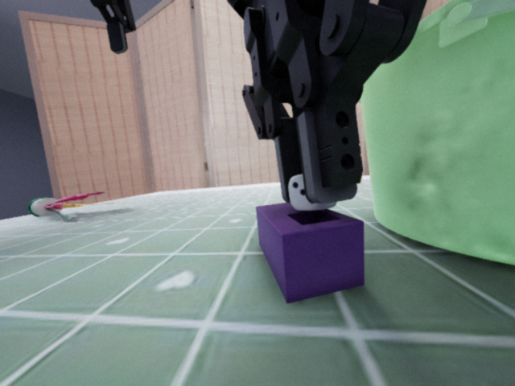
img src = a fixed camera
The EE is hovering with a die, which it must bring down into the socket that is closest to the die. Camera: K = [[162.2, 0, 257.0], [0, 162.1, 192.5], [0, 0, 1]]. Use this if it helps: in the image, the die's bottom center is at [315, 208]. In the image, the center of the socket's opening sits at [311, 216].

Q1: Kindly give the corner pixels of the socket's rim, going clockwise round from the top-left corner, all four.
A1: [286, 214], [318, 210], [342, 219], [302, 225]

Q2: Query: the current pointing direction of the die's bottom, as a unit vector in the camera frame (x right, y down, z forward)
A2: [0.12, 0.99, -0.01]

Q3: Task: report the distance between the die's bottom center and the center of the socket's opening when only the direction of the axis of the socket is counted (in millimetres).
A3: 2.4 mm

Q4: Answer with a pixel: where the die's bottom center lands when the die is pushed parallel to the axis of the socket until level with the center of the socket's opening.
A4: [315, 213]

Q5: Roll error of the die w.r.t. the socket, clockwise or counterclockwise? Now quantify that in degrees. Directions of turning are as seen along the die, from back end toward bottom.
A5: counterclockwise, 31 degrees

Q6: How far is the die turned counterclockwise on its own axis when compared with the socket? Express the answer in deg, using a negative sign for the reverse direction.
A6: 31

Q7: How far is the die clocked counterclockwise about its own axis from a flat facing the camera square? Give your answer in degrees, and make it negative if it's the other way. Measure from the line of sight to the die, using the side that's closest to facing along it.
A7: -30

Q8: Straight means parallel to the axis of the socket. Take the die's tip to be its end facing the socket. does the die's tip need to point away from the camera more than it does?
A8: yes

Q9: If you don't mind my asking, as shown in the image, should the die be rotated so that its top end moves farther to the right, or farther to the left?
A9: Its top end should move 4° farther to the right.

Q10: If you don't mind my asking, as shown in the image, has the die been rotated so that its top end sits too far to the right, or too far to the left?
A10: Its top end sits 4° too far to the left.

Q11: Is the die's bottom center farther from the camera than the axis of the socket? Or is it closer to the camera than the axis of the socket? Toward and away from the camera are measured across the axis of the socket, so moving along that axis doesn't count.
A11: farther

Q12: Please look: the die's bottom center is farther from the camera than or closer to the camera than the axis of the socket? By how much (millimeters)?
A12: farther, 6.3 mm

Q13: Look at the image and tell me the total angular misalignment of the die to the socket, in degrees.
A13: 8 degrees
